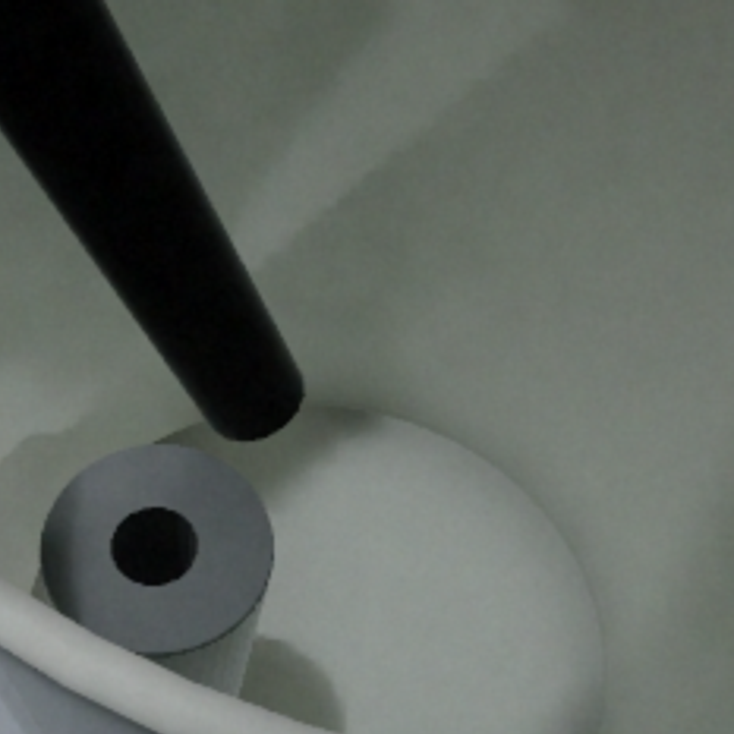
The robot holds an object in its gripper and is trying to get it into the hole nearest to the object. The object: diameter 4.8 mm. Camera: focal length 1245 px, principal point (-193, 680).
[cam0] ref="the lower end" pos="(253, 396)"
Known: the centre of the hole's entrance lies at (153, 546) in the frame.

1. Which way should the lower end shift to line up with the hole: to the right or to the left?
left
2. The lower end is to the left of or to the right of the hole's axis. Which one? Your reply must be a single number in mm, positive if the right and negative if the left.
5
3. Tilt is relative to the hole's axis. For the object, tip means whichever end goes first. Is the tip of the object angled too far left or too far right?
Too far right
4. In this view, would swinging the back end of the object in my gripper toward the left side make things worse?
Yes
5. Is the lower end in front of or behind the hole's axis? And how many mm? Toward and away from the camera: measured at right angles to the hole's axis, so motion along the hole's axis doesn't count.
3 mm in front
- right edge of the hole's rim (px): (198, 548)
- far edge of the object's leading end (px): (256, 351)
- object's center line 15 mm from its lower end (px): (152, 232)
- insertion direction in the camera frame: [0.25, 0.27, 0.93]
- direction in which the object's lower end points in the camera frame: [0.55, 0.26, 0.79]
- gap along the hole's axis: 29 mm
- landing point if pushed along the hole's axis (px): (220, 593)
